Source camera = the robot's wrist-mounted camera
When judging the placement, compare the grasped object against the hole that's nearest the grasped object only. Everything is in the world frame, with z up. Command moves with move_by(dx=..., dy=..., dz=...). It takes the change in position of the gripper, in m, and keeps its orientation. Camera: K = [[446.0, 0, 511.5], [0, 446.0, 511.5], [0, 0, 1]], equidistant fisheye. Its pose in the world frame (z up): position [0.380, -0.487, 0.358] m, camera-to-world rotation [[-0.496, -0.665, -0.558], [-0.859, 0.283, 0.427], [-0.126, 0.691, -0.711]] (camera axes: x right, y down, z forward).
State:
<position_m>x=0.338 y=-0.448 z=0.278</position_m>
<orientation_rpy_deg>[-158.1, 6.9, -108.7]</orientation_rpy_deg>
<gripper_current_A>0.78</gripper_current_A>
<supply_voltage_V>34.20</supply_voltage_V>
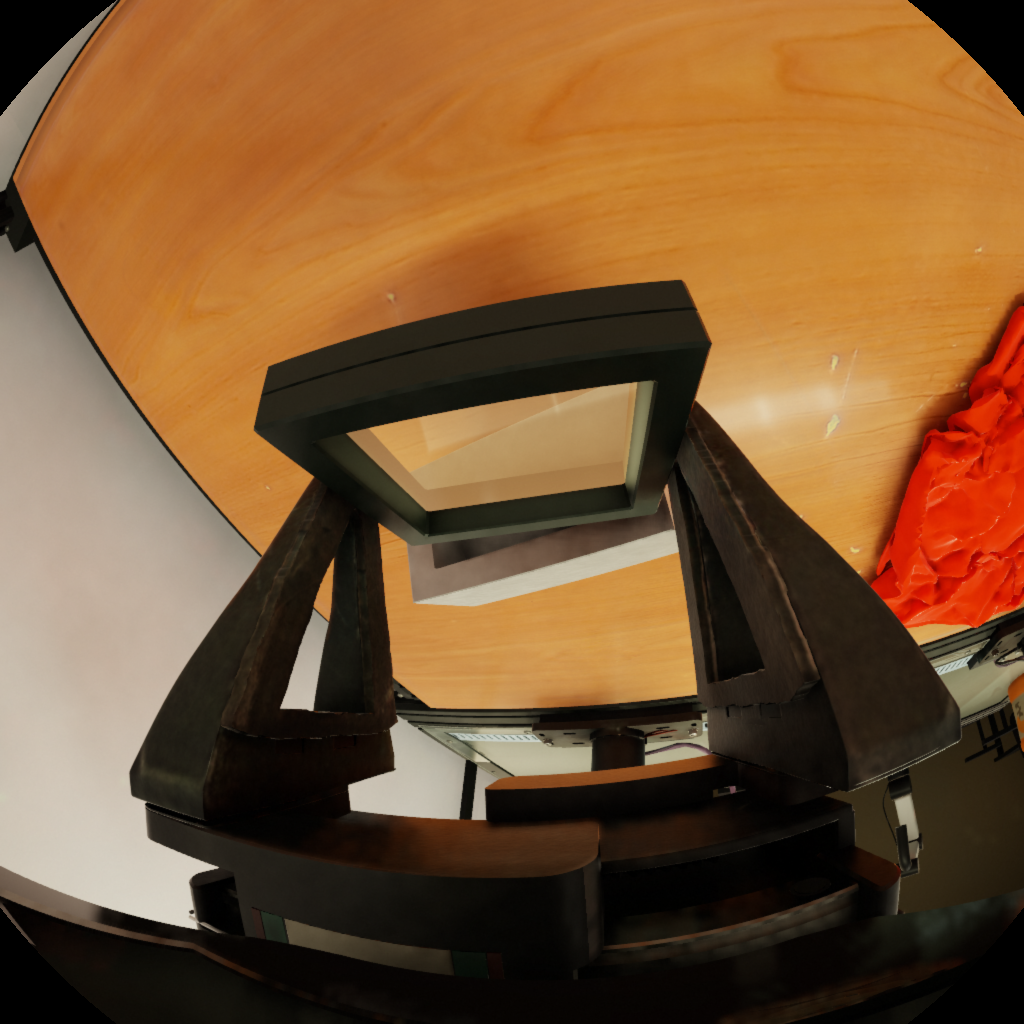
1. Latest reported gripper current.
0.78 A

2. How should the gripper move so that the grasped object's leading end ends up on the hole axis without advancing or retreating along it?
move_by(dx=0.002, dy=0.015, dz=-0.003)

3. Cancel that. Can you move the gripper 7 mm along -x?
move_by(dx=-0.007, dy=0.000, dz=0.000)
